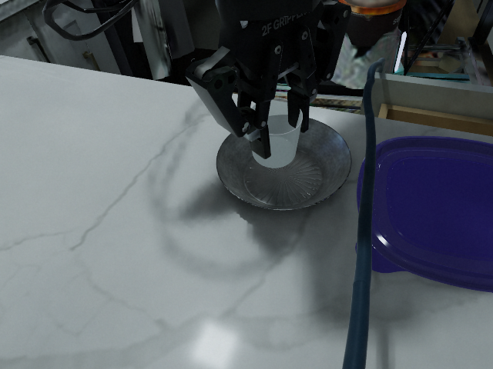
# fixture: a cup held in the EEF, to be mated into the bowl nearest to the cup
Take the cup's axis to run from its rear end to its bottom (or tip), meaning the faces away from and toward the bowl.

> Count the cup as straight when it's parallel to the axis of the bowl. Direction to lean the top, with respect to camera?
Away from the camera.
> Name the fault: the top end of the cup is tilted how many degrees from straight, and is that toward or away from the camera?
6 degrees toward the camera
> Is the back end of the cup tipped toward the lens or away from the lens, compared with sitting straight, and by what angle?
Toward the lens, 6°
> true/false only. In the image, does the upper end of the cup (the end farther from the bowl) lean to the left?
false
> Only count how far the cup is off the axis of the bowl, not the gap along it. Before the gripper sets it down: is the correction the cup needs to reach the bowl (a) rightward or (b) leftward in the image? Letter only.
a
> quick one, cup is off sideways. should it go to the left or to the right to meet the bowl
to the right
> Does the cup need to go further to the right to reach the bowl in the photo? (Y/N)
Y
